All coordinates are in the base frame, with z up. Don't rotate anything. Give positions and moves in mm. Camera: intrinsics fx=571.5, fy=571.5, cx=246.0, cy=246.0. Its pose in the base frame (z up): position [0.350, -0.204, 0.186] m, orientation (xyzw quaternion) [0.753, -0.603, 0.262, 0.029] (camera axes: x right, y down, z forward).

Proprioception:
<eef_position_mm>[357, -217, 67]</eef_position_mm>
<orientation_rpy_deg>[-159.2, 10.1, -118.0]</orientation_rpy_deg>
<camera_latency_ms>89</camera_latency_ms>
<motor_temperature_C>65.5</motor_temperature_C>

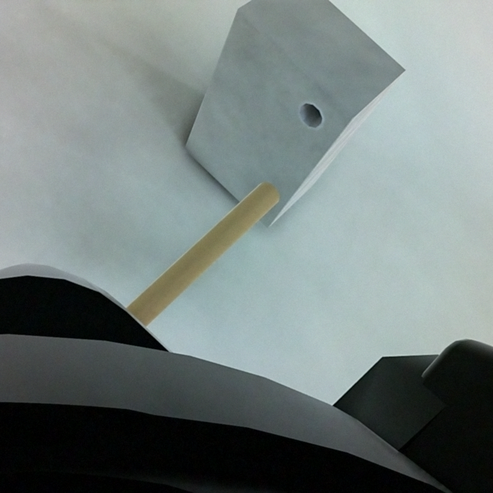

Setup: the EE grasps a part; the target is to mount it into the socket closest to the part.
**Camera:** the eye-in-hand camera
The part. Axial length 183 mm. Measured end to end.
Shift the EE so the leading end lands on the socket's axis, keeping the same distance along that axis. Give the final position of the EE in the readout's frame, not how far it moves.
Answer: [362, -210, 67]
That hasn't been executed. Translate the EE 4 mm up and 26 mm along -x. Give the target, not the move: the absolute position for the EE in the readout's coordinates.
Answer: [331, -217, 71]
